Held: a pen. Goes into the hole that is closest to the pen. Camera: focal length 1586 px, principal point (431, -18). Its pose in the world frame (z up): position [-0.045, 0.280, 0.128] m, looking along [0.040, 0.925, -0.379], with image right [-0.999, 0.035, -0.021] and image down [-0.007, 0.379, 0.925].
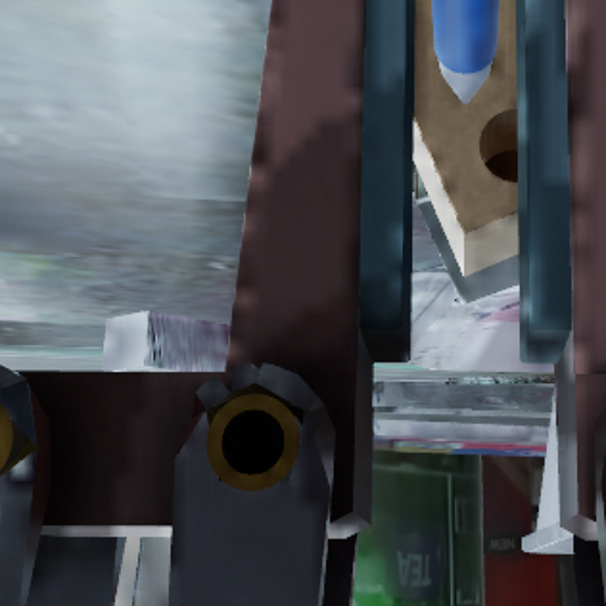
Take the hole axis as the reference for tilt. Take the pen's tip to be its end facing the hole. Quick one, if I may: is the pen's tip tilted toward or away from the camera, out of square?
Toward
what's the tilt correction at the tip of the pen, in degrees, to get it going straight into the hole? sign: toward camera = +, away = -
-2°
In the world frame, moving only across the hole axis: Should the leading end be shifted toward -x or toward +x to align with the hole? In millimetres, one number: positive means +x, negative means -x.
-9
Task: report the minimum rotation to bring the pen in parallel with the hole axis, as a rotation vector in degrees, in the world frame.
[-2, 0, 0]
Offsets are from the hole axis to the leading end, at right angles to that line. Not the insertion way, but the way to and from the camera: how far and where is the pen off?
5 mm too close to the camera
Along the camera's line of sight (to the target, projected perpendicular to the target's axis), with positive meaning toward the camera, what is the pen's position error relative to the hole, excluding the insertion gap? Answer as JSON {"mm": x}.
{"mm": 5}
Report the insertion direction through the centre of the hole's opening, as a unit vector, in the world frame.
[0.01, 1.00, 0.00]
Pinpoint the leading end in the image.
(465, 101)
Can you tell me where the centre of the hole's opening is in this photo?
(517, 145)
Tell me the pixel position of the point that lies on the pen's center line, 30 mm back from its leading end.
(465, 21)
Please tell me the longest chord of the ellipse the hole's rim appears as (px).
76 px
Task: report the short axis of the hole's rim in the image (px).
73 px
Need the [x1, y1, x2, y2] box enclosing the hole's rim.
[479, 109, 555, 182]
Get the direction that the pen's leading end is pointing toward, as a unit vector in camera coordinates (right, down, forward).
[0.02, 0.41, 0.91]
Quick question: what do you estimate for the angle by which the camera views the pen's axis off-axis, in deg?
20°
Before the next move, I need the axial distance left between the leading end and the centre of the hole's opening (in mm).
39 mm
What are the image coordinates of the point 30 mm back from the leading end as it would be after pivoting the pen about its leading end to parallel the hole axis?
(465, 28)
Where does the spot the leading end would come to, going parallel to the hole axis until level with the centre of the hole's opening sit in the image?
(465, 173)
